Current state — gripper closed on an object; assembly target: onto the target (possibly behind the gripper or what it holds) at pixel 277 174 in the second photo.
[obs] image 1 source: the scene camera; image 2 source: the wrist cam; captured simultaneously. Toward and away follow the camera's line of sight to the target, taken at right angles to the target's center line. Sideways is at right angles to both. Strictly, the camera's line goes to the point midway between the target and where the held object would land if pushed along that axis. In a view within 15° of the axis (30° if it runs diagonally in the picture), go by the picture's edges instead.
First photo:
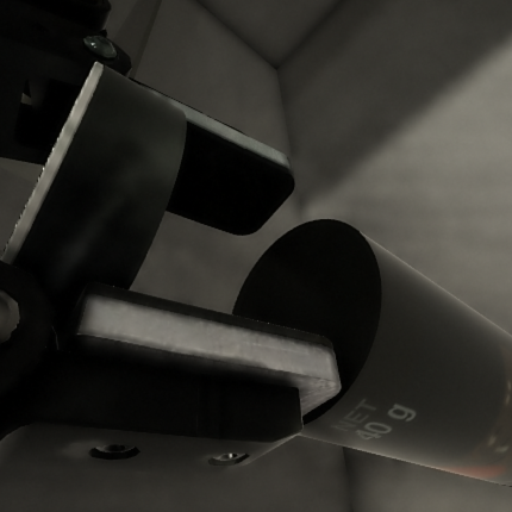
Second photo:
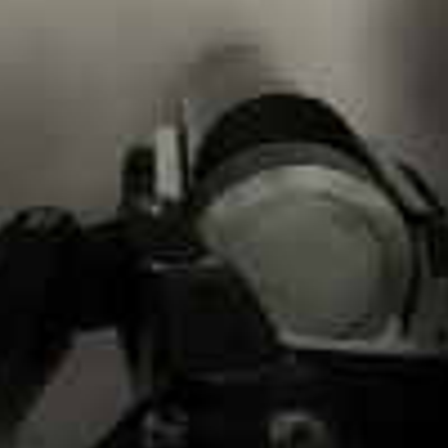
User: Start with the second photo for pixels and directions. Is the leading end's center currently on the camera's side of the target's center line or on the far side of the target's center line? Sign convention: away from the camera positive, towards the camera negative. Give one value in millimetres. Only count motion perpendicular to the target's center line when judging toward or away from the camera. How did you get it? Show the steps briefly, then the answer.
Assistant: The second photo: leading end at (284, 239), target at (277, 174)
The first photo: leading end at (120, 224), target at (291, 313)
Let g be the gap along the axis, d the offset away from the second photo's camera, and s the offset to the right in the second photo
s ≈ -4.4 mm
In the second photo it looks 11.9 mm out along the axis: 0.34 g + 0.94 d + 0.03 s = 11.9
In the first photo it looks 29.8 mm out along the axis: 0.77 g + 0.19 d - 0.6 s = 29.8
Solving: g = 35.3 mm, d = 0.0 mm
=> 0.0
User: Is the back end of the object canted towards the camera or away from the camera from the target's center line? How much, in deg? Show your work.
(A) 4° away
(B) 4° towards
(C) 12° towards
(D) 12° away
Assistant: If it were straight, the object would be seen about 25° from end-on
It's seen about 29° from end-on
Its back end leans 29 - 25 = 4° away from the camera, so its leading end points towards the camera
=> A
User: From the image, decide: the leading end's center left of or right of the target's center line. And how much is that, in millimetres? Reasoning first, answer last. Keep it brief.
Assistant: Leading end at (284, 239), target at (277, 174)
Gap along the axis ≈ 35.0 mm
Pushed straight on, it lands at (261, 181)
Its miss has a component of 18.2 px left
Scale that way ≈ 4.15 px/mm
Offset = 18.2 / 4.15 = 4.4 mm
=> Left, 4.4 mm
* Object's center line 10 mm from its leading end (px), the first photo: (54, 198)
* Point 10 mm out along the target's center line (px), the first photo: (251, 294)
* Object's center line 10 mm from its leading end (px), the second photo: (293, 265)
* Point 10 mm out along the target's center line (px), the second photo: (284, 188)
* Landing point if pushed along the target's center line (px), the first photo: (281, 301)
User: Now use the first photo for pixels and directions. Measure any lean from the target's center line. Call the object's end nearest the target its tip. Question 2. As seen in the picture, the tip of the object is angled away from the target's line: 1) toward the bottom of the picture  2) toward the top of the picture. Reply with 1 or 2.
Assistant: 2
